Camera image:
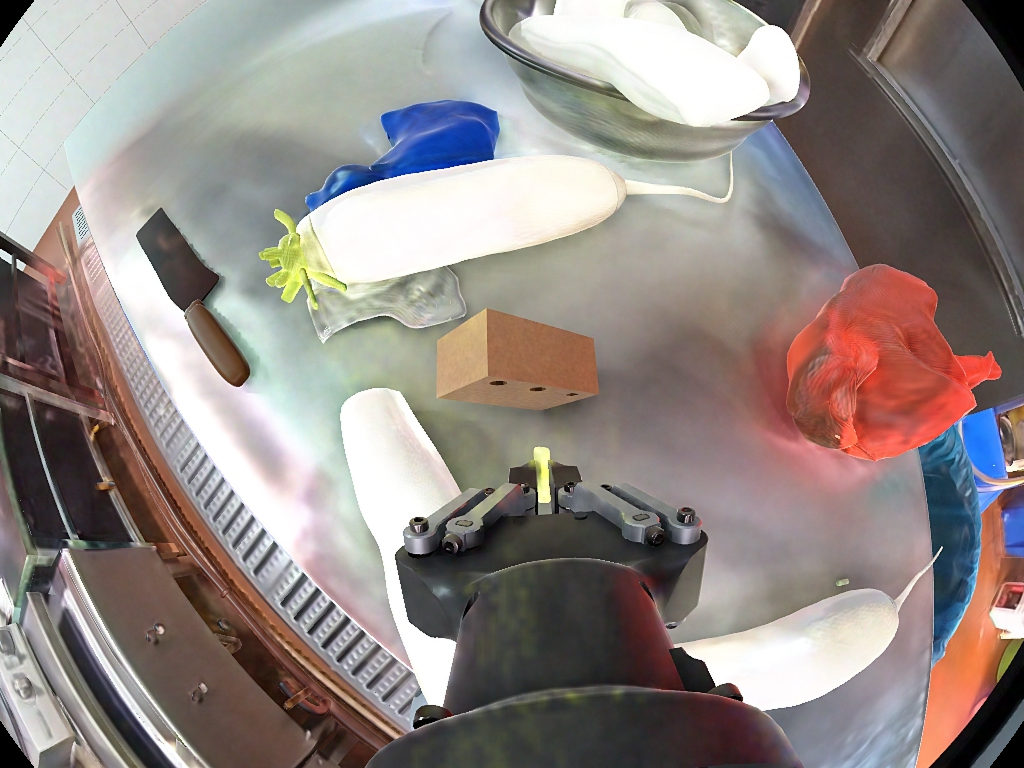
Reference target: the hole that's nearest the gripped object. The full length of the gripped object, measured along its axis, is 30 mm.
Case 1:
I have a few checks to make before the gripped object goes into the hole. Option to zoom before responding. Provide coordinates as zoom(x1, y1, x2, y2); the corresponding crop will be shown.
zoom(440, 380, 610, 550)
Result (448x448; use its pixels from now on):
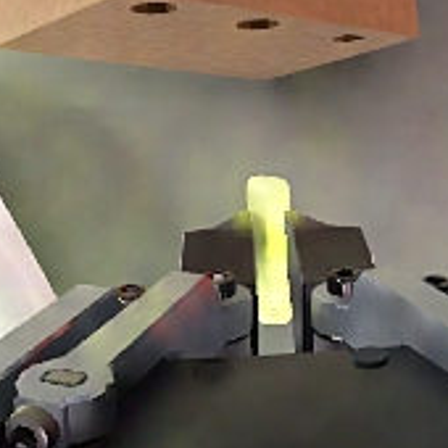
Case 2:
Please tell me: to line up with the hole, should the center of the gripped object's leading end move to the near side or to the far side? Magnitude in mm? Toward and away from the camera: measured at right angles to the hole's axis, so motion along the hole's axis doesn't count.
Hard to tell from this view: somewhere between 9.0 mm to the near side and 2.0 mm to the far side. A closer look or another angle would help.
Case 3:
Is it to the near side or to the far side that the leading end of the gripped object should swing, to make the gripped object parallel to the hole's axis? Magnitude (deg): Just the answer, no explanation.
far side, 12°
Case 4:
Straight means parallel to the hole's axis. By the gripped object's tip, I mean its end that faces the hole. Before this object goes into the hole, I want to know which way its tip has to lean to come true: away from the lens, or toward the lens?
Away from the lens
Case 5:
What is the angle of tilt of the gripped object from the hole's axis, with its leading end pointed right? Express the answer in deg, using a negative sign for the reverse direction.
1
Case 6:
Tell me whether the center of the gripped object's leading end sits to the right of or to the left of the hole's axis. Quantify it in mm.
right, 0.1 mm
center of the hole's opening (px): (257, 24)
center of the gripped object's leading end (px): (266, 177)
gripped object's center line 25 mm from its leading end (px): (269, 297)
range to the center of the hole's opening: 23.3 cm
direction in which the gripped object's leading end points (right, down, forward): [-0.04, -1.00, 0.06]
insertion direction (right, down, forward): [-0.04, -0.97, 0.26]
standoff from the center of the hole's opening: 32.1 mm
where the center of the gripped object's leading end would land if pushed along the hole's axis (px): (258, 24)
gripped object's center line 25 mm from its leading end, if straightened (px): (272, 299)
